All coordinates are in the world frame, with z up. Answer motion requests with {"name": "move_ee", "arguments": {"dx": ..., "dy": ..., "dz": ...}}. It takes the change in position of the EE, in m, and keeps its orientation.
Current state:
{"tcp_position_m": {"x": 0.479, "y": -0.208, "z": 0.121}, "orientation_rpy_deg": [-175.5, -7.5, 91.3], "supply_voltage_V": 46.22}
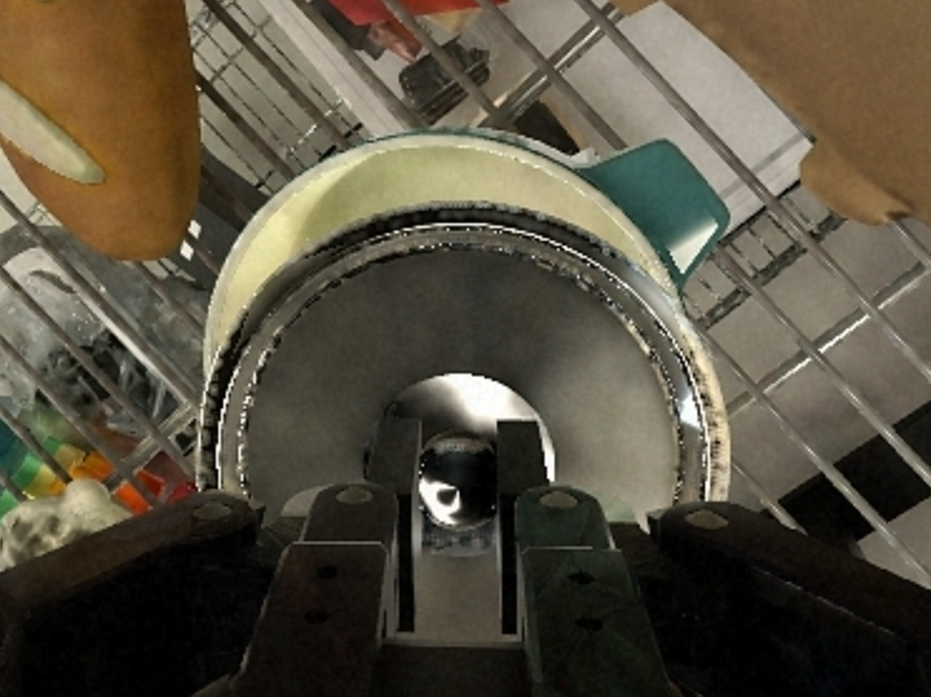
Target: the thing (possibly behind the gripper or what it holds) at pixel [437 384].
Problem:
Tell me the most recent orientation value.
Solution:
[-175.5, -7.5, 91.3]
